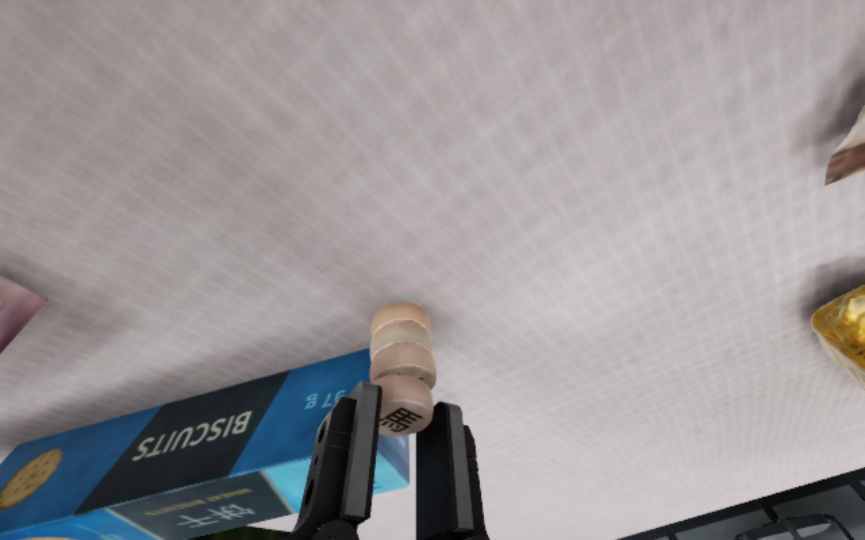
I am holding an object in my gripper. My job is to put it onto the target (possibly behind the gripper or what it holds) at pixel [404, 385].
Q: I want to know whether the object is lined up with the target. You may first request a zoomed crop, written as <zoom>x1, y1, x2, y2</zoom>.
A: <zoom>340, 310, 480, 450</zoom>
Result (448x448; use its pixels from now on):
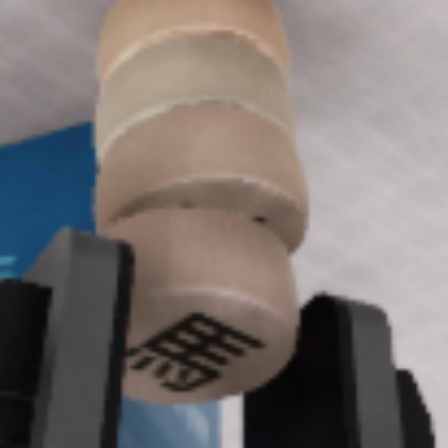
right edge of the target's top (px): (309, 230)
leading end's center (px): (185, 265)
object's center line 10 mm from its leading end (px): (183, 348)
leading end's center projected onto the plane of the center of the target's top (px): (184, 248)
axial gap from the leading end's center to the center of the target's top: 2.2 mm
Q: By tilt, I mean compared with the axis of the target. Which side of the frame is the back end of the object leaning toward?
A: Left
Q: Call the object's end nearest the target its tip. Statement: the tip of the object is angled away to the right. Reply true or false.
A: true
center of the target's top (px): (204, 240)
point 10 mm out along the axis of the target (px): (209, 322)
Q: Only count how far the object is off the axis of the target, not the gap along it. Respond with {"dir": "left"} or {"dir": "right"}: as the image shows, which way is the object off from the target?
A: {"dir": "left"}
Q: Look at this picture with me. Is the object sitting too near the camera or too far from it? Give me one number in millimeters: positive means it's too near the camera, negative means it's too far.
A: -1.4 mm
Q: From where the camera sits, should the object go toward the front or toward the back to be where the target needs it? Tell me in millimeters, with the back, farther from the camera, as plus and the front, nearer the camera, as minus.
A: -1.4 mm
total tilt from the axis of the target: 3.8°
